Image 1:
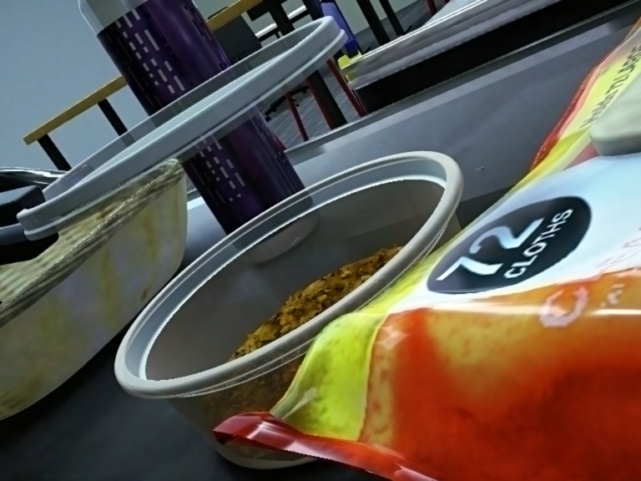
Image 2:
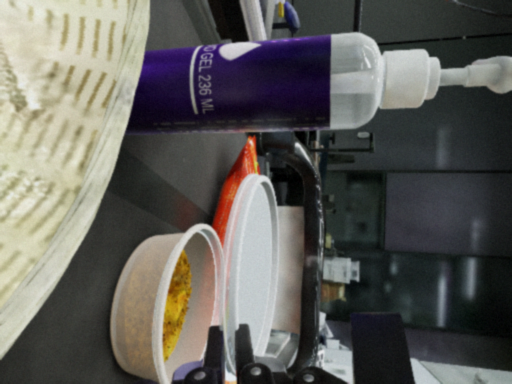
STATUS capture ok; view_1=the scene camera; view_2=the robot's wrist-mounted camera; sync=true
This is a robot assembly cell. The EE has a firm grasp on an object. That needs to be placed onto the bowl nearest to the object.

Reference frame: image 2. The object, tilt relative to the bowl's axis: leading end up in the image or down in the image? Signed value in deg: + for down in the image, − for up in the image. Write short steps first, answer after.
Leading end at [251, 268]
10 mm back along its center line: [266, 269]
If it were straight, that would be at [266, 269]
The difference has a component of 0.2 px down in the image
At about 1.6 px/mm, that's 0.2 / 1.6 = 0.1 mm
Its back end leans asin(0.1 / 10) = 1° that way, so its leading end points up in the image
Final answer: -1
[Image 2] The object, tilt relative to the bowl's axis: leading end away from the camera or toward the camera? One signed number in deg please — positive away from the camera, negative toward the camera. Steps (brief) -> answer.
If it were straight, the object would be seen about 77° from end-on
It's seen about 76° from end-on
Its back end leans 77 - 76 = 1° toward the camera, so its leading end points away from the camera
Final answer: 1
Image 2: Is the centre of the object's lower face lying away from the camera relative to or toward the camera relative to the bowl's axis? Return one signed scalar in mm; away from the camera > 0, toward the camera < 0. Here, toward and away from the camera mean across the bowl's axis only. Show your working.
Image 2: leading end at [251, 268], bowl at [200, 305]
Image 1: leading end at [188, 132], bowl at [279, 254]
Let g be the gap along the axis, d the offset away from image 2's camera, and s the offset downward in image 2
s ≈ -26.9 mm
In image 2 it looks 29.0 mm out along the axis: 0.93 g + 0.36 d + 0.02 s = 29.0
In image 1 it looks -3.8 mm across the axis (right is positive): 0.78 d - 0.63 s = -3.8
Solving: g = 42.1 mm, d = -26.6 mm
Final answer: -26.6
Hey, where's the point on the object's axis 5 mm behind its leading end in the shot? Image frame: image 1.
[180, 119]
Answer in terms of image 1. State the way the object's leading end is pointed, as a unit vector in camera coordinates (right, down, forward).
[0.50, 0.81, 0.31]
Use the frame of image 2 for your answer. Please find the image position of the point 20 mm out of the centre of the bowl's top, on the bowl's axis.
[226, 308]
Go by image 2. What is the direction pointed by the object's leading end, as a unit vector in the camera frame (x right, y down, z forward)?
[-0.97, -0.02, 0.23]
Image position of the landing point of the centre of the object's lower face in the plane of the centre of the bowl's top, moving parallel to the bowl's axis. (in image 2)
[191, 264]
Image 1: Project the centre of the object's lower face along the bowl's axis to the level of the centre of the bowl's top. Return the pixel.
[253, 233]
